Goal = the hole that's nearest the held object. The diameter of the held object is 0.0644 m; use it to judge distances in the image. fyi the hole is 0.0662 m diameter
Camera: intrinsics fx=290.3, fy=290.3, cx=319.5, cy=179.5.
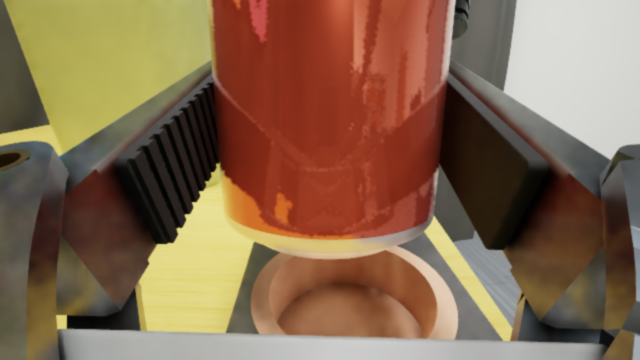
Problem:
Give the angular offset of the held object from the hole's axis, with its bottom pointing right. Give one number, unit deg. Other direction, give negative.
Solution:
1
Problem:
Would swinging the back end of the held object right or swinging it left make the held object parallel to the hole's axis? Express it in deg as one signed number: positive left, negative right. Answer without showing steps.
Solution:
-1
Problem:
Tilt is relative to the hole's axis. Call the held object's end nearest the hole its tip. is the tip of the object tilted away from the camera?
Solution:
no
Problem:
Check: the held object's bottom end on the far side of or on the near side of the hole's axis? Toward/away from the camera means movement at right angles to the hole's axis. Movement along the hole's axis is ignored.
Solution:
near side
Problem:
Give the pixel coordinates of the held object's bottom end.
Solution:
(327, 224)
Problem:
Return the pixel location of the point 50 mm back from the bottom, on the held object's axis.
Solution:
(329, 62)
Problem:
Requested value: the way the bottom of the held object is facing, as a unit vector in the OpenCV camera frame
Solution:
[-0.01, 0.97, 0.23]
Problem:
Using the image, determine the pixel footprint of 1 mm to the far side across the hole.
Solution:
1.7
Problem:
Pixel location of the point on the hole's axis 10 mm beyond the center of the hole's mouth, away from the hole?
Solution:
(352, 267)
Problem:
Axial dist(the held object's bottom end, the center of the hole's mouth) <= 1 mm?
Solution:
no
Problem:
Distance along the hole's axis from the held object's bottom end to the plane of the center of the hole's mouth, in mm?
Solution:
35 mm
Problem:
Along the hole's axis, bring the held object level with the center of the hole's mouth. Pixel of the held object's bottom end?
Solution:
(325, 307)
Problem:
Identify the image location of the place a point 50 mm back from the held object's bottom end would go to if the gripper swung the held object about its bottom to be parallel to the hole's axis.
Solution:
(330, 60)
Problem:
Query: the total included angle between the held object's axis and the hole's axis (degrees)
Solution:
7 deg
